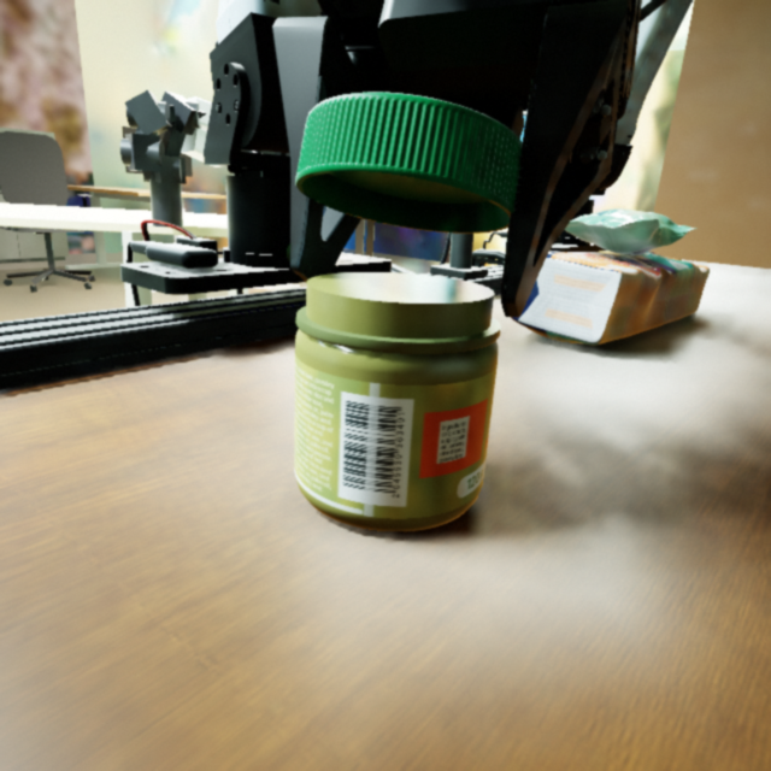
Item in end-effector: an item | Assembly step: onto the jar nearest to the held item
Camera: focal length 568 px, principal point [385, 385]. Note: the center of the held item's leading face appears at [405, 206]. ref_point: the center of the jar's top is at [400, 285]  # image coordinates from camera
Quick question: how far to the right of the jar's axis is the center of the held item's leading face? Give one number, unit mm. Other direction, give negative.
0.0

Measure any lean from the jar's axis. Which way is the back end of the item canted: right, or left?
It's canted right.

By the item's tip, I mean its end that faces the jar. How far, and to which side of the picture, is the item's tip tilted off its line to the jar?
6° to the left

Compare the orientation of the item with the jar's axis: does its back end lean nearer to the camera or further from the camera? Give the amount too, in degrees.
14 degrees further

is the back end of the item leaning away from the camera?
yes

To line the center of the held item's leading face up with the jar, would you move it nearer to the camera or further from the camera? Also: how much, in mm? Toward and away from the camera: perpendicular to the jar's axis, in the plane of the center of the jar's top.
Unclear from this view: probably between 6.0 mm nearer and 5.0 mm further. A closer look or another angle would help.
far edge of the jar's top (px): [401, 272]
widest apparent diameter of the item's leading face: 224 px
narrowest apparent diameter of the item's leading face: 51 px
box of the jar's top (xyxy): [306, 272, 494, 303]
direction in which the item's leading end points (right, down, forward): [-0.17, 0.98, 0.09]
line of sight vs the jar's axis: 81 degrees
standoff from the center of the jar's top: 24.0 mm
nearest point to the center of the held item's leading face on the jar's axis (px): [405, 206]
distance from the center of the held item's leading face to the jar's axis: 0.4 mm
